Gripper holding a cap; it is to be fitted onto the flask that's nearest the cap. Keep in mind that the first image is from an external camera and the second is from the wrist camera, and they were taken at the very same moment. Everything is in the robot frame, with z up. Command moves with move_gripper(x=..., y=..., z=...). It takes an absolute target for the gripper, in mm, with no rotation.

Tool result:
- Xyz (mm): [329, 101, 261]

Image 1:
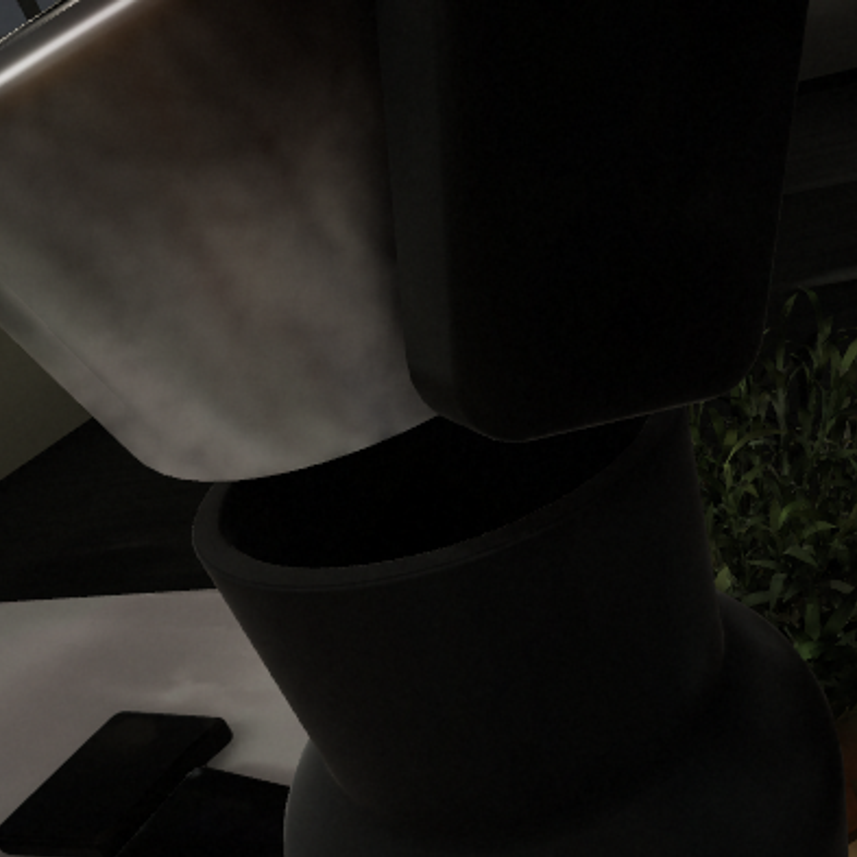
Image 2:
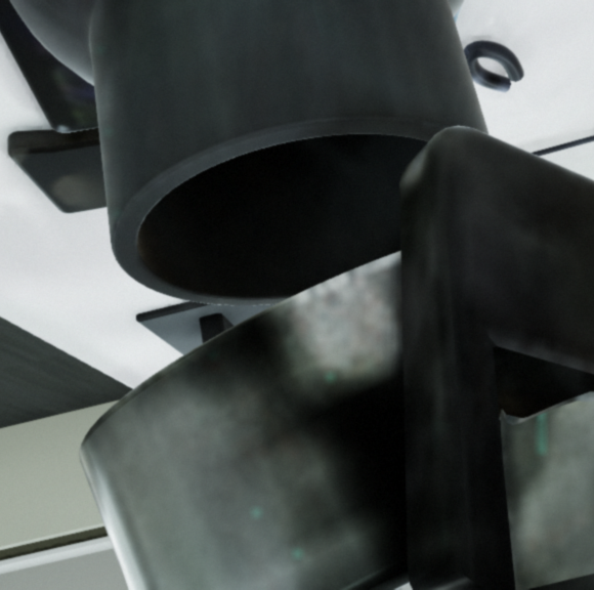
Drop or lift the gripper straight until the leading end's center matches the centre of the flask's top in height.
move_gripper(x=329, y=101, z=244)

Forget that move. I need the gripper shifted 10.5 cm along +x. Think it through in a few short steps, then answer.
Now at [329, 101, 261]
Move by [105, 0, 0]
x: 329 + 105 = 434
y: 101 + 0 = 101
z: 261 + 0 = 261
So: move_gripper(x=434, y=101, z=261)
